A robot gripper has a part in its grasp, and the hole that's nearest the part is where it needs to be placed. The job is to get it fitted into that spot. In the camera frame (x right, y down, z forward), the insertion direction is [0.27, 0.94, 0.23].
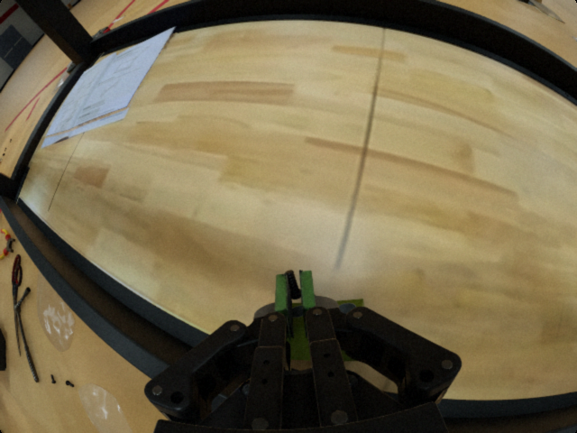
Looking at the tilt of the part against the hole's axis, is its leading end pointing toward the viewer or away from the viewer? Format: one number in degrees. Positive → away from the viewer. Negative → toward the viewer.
-5
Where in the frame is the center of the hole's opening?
[298, 311]
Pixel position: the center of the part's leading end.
[297, 297]
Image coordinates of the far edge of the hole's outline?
[296, 306]
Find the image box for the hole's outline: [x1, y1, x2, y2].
[289, 305, 307, 317]
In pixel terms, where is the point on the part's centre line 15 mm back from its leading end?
[290, 277]
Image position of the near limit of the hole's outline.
[299, 316]
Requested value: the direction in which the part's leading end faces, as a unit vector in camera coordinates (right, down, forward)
[0.28, 0.95, 0.14]
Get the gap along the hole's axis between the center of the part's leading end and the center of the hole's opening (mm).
10.9 mm
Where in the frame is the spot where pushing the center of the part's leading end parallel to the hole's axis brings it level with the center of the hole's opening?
[301, 310]
